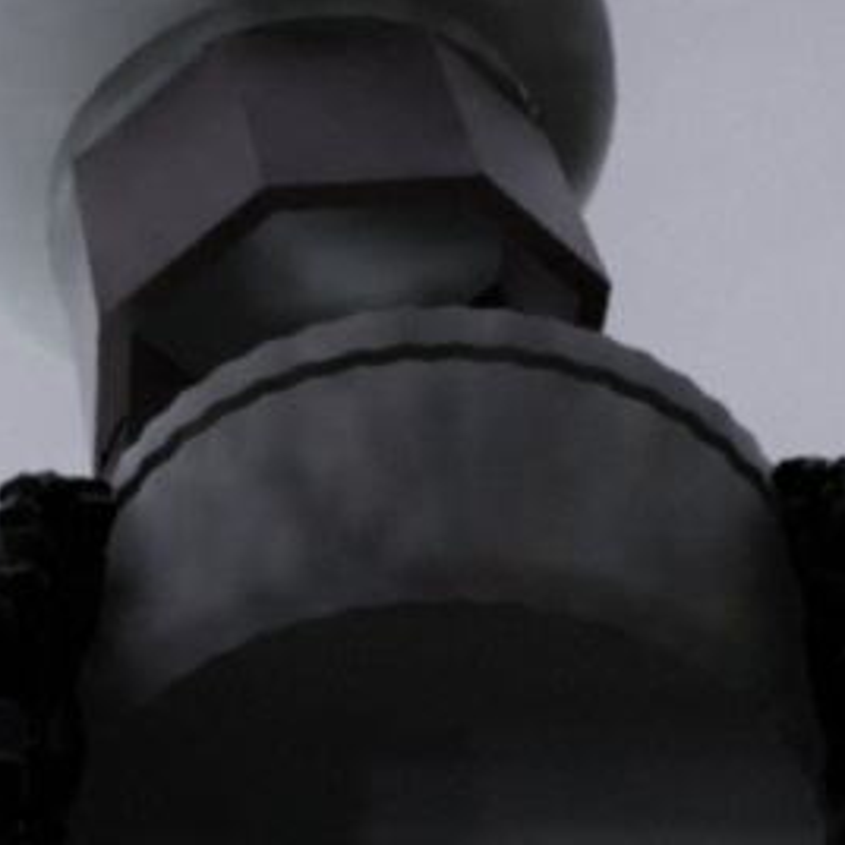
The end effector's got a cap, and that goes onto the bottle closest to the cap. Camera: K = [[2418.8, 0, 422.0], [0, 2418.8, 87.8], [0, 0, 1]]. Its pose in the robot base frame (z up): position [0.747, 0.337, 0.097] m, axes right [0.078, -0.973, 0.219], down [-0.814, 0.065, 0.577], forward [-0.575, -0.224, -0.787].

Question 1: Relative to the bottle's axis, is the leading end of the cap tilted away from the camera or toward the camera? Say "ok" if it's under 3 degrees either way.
away
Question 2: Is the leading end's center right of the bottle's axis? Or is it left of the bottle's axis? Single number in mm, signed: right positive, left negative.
1
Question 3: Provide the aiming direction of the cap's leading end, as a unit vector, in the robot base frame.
[-0.08, -0.23, -0.97]
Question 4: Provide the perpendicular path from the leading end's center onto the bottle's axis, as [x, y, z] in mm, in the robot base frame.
[1.7, 1.8, 0.0]
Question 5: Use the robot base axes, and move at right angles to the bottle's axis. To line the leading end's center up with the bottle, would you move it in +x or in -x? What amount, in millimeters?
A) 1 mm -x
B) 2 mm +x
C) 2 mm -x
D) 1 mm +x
B
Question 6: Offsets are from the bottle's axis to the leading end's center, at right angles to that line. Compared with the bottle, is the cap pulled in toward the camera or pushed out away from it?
Pushed out
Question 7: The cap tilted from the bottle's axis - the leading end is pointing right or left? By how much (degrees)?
11 degrees right
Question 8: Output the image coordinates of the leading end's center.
[444, 593]
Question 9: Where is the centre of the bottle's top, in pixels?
[352, 383]
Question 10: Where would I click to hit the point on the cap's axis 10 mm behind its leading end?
[446, 775]
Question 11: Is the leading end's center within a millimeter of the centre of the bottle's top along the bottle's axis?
no
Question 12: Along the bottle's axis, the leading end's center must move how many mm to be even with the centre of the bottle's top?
11 mm
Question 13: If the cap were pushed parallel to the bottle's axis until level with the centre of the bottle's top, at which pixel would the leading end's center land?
[388, 408]
